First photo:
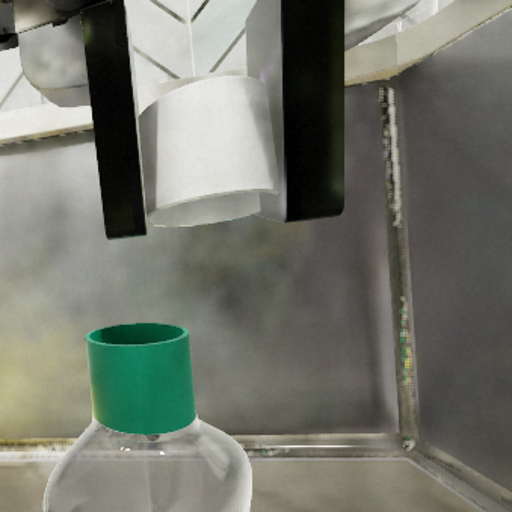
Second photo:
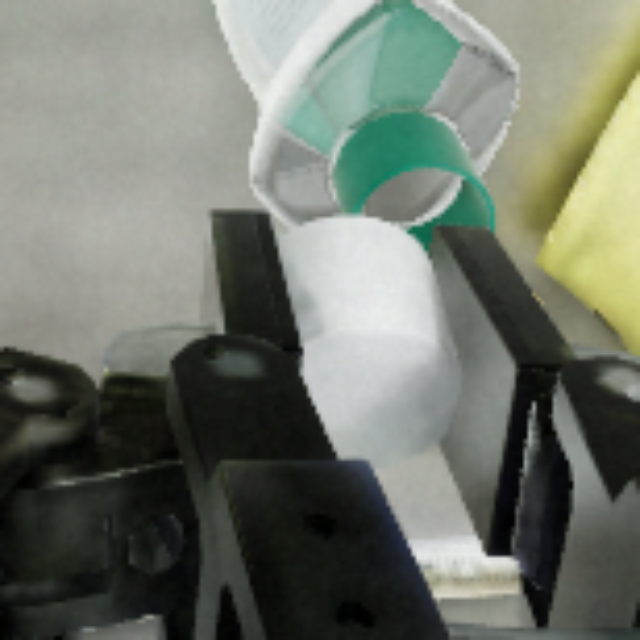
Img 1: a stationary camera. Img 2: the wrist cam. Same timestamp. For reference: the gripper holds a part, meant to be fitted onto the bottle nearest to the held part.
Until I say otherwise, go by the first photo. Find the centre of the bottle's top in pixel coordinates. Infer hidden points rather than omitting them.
(135, 333)

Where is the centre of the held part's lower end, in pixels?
(210, 211)

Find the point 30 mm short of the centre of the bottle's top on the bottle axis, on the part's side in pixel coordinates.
(120, 184)

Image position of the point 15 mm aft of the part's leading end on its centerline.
(199, 131)

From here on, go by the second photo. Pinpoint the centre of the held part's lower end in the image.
(339, 289)

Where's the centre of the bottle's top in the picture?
(422, 228)

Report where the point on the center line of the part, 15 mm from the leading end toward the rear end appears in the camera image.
(357, 380)

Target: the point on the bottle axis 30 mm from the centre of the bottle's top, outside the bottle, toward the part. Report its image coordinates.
(473, 356)

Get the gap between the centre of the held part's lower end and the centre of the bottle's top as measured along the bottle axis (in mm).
22.2 mm

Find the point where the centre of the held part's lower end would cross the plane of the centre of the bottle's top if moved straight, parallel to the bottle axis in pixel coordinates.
(315, 201)

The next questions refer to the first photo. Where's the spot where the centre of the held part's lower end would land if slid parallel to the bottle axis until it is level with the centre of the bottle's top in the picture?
(220, 334)

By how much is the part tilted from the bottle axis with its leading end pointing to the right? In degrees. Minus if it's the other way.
+1

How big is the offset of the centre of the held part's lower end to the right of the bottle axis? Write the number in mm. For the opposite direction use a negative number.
+15.2

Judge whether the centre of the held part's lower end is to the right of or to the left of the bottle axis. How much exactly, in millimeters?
right, 15.2 mm

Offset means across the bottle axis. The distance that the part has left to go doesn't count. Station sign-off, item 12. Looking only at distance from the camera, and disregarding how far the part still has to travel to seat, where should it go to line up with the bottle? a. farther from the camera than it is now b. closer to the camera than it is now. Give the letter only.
a

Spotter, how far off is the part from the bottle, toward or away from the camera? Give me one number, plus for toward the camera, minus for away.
+2.9 mm

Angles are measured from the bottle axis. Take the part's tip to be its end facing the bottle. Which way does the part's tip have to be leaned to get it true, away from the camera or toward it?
Away

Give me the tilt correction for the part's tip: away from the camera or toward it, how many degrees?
Away from the camera, 10°

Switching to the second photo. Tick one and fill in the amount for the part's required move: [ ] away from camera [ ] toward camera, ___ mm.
Away from camera, 9.1 mm
